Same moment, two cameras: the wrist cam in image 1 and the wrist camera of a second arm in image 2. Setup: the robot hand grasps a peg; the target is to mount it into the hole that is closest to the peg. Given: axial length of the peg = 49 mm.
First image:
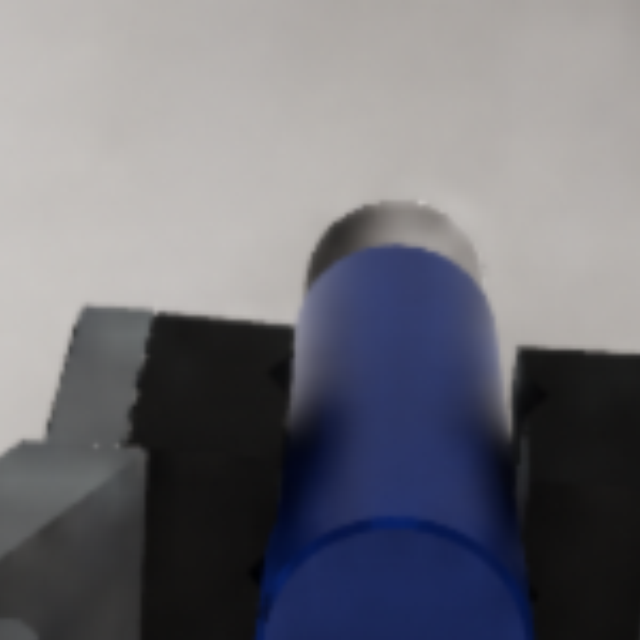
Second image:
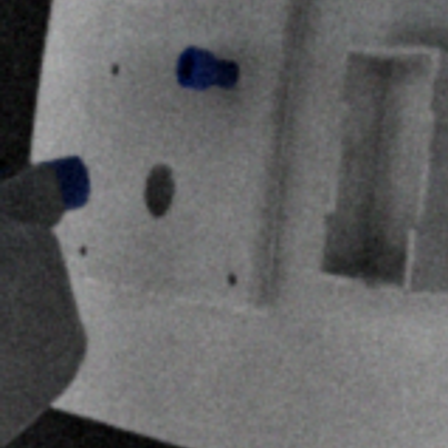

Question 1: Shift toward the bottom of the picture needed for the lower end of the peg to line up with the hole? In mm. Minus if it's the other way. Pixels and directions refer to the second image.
-0.2
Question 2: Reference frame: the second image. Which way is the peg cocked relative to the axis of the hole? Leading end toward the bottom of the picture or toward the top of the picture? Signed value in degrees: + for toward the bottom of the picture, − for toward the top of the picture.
-13.8
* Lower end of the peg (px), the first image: (395, 339)
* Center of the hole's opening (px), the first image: (395, 290)
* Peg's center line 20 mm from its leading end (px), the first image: (395, 443)
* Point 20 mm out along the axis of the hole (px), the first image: (397, 314)
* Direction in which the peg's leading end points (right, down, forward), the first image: [0.02, -0.19, 0.98]
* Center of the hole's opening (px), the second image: (159, 189)
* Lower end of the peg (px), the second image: (77, 181)
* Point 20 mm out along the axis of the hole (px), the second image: (114, 184)
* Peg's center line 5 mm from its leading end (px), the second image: (65, 184)
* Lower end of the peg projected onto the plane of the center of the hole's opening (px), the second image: (158, 190)
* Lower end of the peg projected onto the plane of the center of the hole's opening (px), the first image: (392, 292)
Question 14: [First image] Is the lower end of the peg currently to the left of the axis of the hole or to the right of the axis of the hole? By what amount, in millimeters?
Left, 0.3 mm
